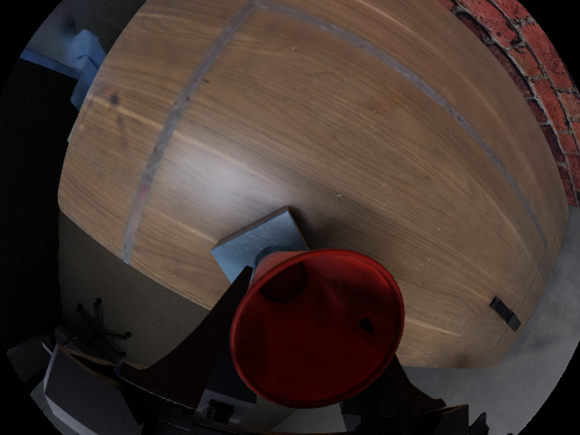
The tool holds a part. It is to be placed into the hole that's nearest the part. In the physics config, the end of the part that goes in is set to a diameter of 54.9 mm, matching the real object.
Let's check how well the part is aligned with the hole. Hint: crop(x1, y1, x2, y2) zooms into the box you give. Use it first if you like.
crop(160, 165, 430, 435)
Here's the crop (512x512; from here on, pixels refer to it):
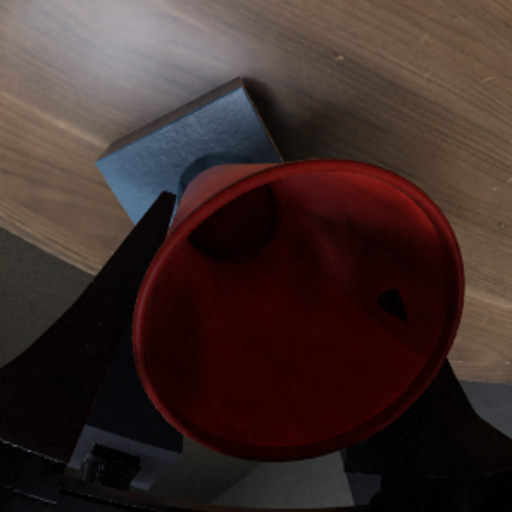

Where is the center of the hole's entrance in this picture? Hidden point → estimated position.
(223, 196)

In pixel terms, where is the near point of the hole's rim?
(222, 151)

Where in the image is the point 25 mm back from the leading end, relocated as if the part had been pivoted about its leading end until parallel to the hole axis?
(230, 236)

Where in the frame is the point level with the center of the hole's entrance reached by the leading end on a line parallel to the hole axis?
(227, 184)

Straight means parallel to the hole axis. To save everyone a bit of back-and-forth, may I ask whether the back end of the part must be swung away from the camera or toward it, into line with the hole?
Away

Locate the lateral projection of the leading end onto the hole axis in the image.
(223, 225)

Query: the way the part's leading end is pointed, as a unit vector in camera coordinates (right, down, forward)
[-0.17, 0.07, 0.98]

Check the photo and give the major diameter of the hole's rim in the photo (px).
94 px

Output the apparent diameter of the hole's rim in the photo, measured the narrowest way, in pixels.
84 px

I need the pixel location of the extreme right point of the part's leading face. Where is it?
(277, 209)

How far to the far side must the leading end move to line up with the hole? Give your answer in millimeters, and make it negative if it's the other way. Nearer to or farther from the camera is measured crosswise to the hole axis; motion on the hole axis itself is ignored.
7.6

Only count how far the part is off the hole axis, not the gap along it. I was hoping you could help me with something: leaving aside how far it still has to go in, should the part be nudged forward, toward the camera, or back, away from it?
back

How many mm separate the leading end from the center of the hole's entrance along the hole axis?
Unclear at this size: about 29 to 55 mm. A closer look would settle it.

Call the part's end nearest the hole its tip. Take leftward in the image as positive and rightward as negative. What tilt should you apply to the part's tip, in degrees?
-7.0°

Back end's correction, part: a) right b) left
b

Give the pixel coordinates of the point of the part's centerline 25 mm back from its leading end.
(236, 222)

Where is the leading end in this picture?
(229, 212)

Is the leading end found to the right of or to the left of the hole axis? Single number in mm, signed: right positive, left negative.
2.9

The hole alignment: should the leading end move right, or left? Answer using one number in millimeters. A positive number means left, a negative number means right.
2.9
